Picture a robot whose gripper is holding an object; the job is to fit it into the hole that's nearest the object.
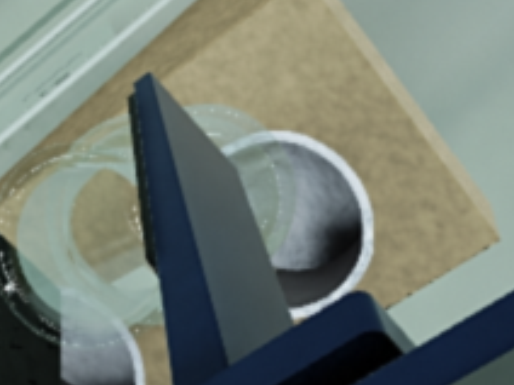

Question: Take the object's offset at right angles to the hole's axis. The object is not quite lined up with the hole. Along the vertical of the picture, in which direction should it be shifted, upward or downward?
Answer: Downward

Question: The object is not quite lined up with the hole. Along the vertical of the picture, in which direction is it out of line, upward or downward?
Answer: Upward

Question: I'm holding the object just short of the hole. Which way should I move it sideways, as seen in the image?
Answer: Right.

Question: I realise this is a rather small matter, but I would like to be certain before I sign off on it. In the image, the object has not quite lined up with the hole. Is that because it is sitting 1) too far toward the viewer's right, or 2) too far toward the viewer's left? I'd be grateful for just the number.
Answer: 2

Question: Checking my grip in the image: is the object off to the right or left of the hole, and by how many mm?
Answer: Left, 14.6 mm

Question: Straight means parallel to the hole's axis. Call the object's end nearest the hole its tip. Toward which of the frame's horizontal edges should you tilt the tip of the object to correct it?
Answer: Toward the top edge

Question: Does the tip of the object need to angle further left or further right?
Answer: Further left

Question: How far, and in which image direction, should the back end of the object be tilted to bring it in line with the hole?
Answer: 4° to the right

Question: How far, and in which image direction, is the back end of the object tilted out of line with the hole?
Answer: 4° to the left
